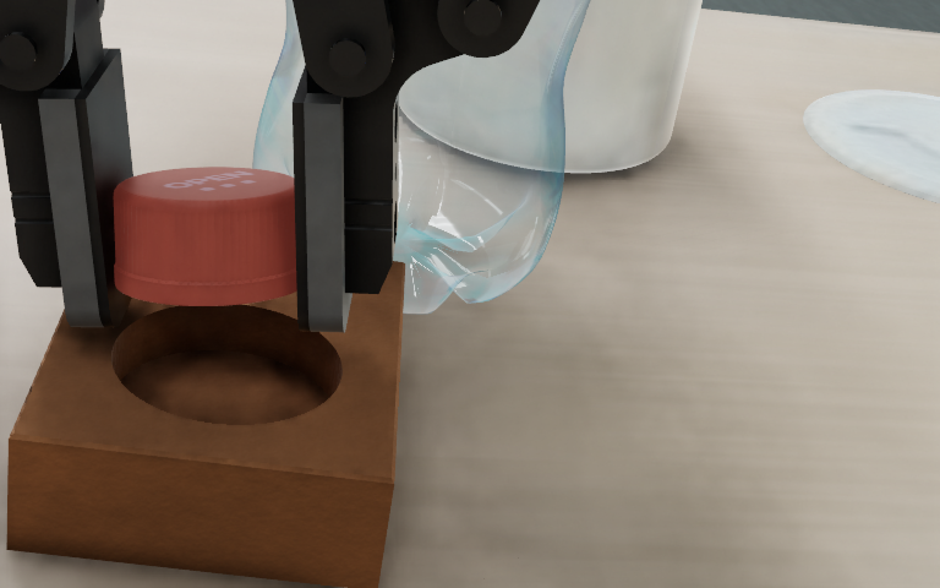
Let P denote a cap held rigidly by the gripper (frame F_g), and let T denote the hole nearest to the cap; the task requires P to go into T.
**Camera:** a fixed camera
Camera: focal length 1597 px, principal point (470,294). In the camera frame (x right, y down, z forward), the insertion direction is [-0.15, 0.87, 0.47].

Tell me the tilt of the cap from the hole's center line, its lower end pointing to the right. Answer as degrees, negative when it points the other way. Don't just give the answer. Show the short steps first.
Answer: Lower end at (212,280)
10 mm back along its center line: (210,215)
If it were straight, that would be at (217,221)
The difference has a component of 7.4 px to the left
At about 6.83 px/mm, that's 7.4 / 6.83 = 1.1 mm
Its rear end leans asin(1.1 / 10) = 6° that way, so its lower end points to the right
Final answer: +6

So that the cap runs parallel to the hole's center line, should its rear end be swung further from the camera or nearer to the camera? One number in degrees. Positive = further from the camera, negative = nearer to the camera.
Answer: -14

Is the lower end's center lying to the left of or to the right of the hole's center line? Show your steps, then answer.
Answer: Lower end at (212,280), hole at (228,360)
Gap along the axis ≈ 11.3 mm
Pushed straight in, it lands at (207,344)
Its miss has a component of 22.3 px to the left
Scale that way ≈ 6.61 px/mm
Offset = 22.3 / 6.61 = 3.4 mm
Final answer: Left

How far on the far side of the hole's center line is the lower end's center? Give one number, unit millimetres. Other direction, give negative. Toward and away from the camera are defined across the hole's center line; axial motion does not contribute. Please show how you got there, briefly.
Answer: Lower end at (212,280), hole at (228,360)
Gap along the axis ≈ 11.3 mm
Pushed straight in, it lands at (207,344)
Its miss has a component of 13.6 px further from the camera
Scale that way ≈ 3.42 px/mm
Offset = 13.6 / 3.42 = 4.0 mm
Final answer: +4.0

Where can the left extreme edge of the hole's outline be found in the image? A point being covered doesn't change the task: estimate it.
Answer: (111,350)

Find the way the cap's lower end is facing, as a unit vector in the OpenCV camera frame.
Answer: [-0.02, 0.96, 0.26]
